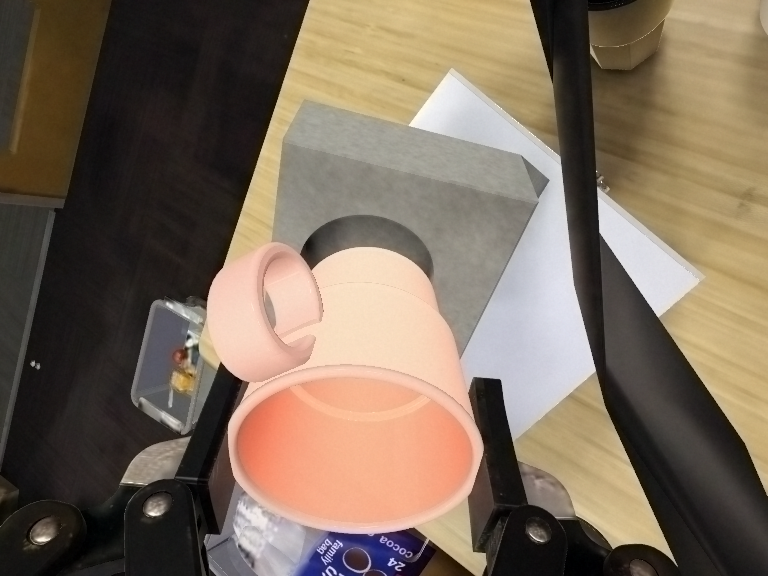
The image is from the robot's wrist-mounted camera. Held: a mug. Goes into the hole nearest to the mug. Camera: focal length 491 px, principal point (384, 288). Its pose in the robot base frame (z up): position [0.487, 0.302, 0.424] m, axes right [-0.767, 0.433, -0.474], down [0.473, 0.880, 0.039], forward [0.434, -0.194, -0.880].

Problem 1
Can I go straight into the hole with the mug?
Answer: No. Tilt the mug's rear end 4.7° to the far side, pivoting on its leading end. Shift the mug 2.3 mm left. Then guide it straight in.
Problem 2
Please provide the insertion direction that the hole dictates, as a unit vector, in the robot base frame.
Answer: [0.00, -0.68, -0.73]
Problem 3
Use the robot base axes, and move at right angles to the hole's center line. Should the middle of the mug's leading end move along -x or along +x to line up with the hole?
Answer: +x
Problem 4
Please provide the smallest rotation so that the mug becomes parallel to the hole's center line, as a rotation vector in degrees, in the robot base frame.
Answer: [-3, 3, -3]
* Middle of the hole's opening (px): (366, 273)
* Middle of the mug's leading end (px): (368, 302)
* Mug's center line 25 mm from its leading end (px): (364, 350)
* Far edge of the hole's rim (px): (360, 322)
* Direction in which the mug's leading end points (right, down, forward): [0.03, -0.57, 0.82]
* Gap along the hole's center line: 16.6 mm
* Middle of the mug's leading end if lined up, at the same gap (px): (362, 302)
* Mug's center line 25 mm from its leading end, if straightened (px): (362, 354)
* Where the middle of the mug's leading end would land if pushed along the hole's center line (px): (371, 274)
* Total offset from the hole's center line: 2.3 mm
